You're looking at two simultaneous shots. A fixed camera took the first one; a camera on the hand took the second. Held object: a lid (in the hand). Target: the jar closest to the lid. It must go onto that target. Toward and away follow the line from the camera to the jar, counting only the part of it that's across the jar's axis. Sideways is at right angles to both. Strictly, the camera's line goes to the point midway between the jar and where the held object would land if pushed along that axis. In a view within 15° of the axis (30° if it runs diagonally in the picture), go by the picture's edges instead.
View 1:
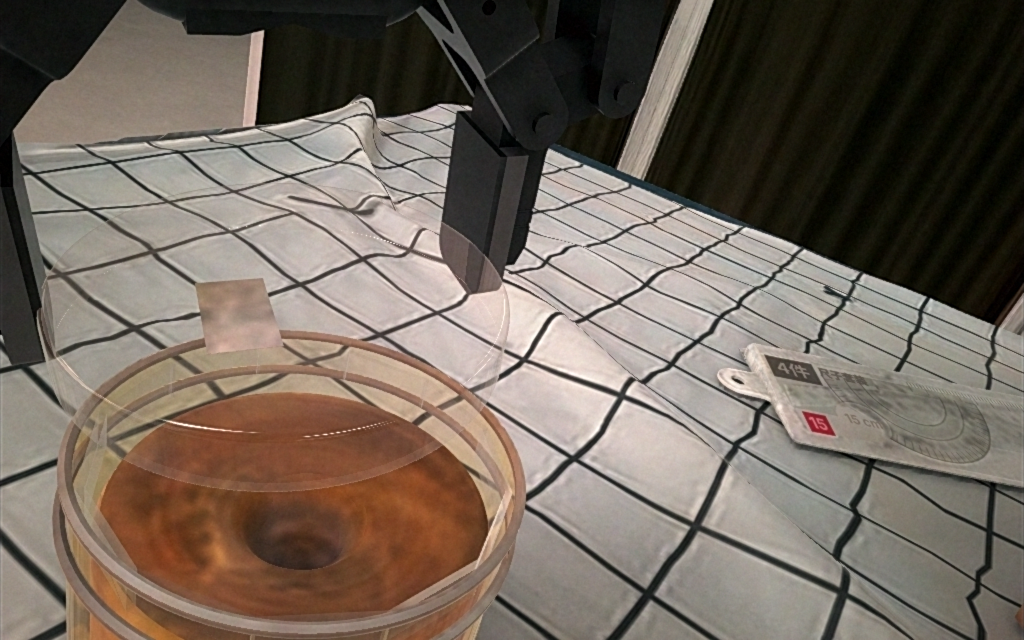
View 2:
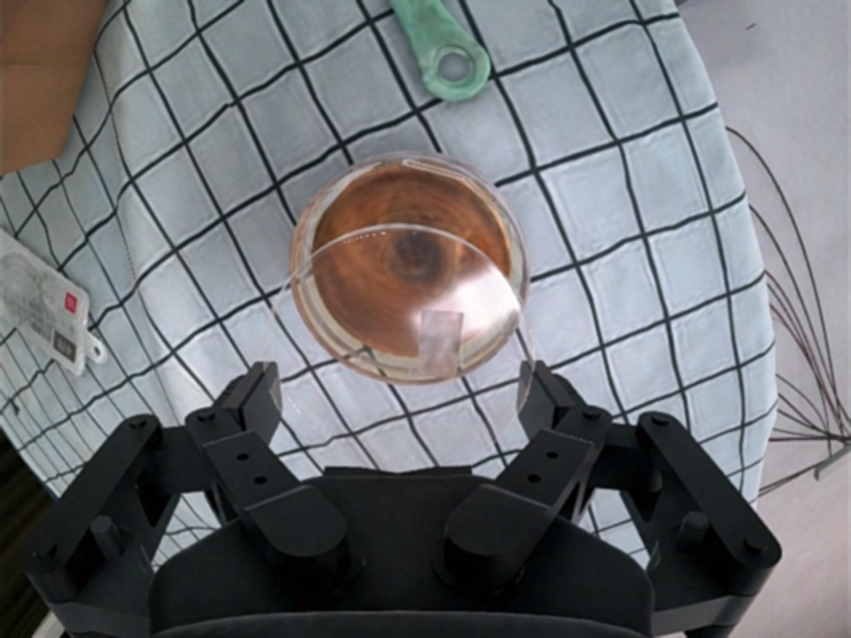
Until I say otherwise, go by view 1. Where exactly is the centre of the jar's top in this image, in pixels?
(314, 443)
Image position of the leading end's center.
(293, 329)
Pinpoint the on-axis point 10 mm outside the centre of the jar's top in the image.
(322, 400)
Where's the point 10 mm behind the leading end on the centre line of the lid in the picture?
(293, 288)
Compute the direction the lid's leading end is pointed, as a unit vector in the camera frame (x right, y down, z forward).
[-0.17, 0.80, 0.57]
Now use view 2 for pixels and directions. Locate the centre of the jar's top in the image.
(404, 280)
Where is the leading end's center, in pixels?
(399, 354)
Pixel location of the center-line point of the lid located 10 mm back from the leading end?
(398, 367)
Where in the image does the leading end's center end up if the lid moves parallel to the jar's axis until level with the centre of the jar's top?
(404, 339)
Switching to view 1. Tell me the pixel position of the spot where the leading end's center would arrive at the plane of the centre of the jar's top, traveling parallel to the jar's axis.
(286, 377)
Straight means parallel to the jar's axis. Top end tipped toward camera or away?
toward
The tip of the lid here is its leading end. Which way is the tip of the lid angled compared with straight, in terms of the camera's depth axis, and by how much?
Away from the camera, 6.7°
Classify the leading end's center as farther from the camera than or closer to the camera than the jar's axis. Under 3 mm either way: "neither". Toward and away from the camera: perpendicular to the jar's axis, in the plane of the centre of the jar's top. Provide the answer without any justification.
farther
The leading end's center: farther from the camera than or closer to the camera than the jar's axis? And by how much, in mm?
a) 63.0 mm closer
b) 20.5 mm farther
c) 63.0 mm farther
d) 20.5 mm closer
b
